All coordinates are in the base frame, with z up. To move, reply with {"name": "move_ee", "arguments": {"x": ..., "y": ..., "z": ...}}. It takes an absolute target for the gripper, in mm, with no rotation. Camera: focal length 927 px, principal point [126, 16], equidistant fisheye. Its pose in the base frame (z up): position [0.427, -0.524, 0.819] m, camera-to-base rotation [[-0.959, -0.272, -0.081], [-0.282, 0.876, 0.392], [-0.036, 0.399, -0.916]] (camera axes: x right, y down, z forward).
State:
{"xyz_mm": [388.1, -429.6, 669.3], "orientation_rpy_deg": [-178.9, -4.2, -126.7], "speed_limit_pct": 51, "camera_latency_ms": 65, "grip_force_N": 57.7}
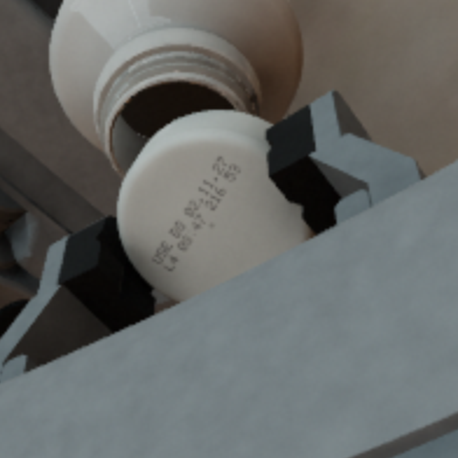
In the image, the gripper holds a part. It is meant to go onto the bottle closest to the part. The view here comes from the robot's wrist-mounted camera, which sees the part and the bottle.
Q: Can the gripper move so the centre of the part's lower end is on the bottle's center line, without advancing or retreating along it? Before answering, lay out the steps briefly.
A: Now at [388.1, -429.6, 669.3]
Move by [8.0, 3.7, 0.0]
x: 388.1 + 8.0 = 396.1
y: -429.6 + 3.7 = -425.9
z: 669.3 + 0.0 = 669.3
So: {"name": "move_ee", "arguments": {"x": 396.1, "y": -425.9, "z": 669.3}}
